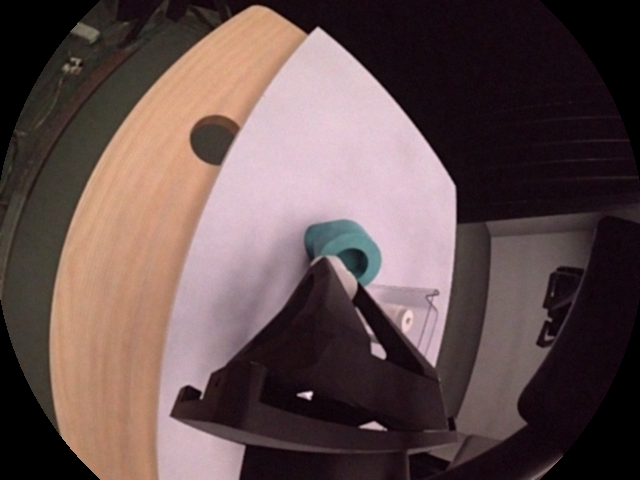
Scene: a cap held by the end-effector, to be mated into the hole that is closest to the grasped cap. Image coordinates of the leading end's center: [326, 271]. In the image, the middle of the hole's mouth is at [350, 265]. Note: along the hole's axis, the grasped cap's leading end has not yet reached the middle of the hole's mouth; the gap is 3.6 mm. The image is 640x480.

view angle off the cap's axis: 28°
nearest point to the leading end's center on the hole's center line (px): [351, 267]
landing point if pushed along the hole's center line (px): [325, 268]
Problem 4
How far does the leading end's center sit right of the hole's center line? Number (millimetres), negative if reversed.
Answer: -16.9
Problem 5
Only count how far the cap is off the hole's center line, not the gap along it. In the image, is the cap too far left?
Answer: Yes
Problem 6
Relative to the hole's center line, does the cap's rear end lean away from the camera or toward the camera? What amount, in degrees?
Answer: toward, 3°
